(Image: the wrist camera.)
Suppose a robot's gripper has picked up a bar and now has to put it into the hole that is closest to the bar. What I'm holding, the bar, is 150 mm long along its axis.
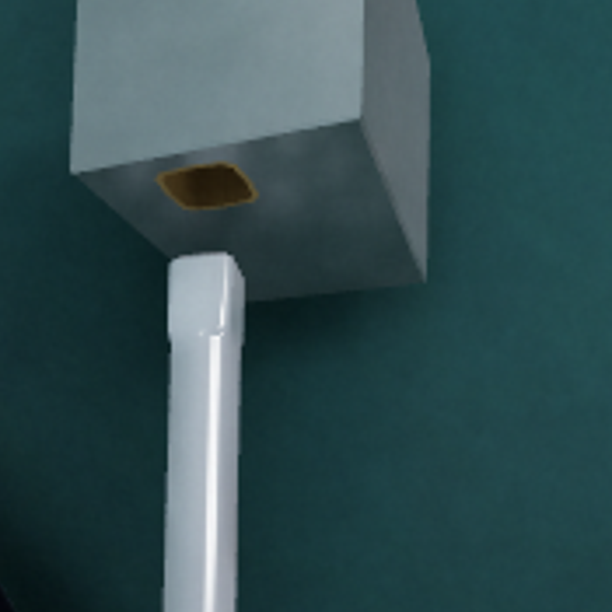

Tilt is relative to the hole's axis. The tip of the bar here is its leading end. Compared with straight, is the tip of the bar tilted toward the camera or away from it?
The tip is tilted 4° away from the camera.
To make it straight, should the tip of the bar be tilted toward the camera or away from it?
The tip should be tilted 4° toward the camera.
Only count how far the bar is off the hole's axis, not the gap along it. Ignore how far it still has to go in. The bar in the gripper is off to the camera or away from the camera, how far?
Away from the camera, 8 mm.
